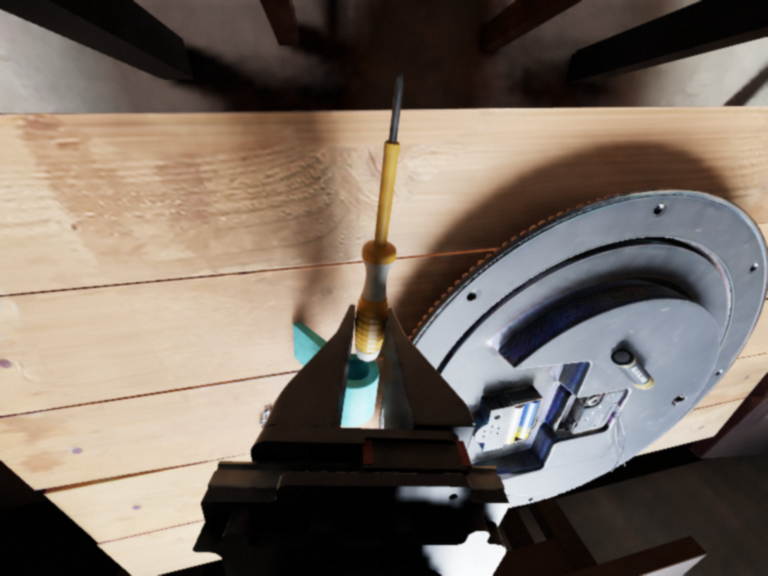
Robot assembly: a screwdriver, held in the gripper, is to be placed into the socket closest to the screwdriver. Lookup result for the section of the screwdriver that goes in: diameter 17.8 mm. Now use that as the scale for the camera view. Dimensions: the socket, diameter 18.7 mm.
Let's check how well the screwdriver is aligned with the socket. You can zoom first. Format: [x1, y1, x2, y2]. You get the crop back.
[290, 240, 450, 400]
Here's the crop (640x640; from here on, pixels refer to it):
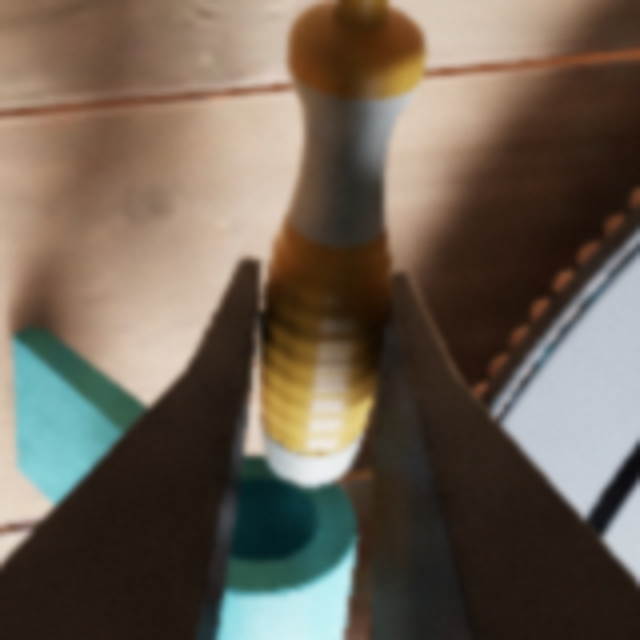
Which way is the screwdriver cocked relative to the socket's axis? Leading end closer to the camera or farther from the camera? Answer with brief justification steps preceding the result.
If it were straight, the screwdriver would be seen about 51° from end-on
It's seen about 40° from end-on
Its back end leans 51 - 40 = 11° closer to the camera, so its leading end points farther from the camera
Answer: farther
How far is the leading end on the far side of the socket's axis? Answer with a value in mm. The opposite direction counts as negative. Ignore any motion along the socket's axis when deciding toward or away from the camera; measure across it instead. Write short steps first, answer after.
Leading end at (307, 458), socket at (259, 517)
Gap along the axis ≈ 9.0 mm
Pushed straight in, it lands at (302, 503)
Its miss has a component of 17.9 px farther from the camera
Scale that way ≈ 4.41 px/mm
Offset = 17.9 / 4.41 = 4.1 mm
Answer: 4.1
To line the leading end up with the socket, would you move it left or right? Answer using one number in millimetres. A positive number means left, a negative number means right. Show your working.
Leading end at (307, 458), socket at (259, 517)
Gap along the axis ≈ 9.0 mm
Pushed straight in, it lands at (302, 503)
Its miss has a component of 42.0 px right
Scale that way ≈ 6.31 px/mm
Offset = 42.0 / 6.31 = 6.7 mm
Answer: 6.7
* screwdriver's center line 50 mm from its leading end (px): (338, 204)
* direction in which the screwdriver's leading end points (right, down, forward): [-0.12, 0.81, 0.58]
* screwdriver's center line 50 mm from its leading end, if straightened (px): (338, 170)
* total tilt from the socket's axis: 10°
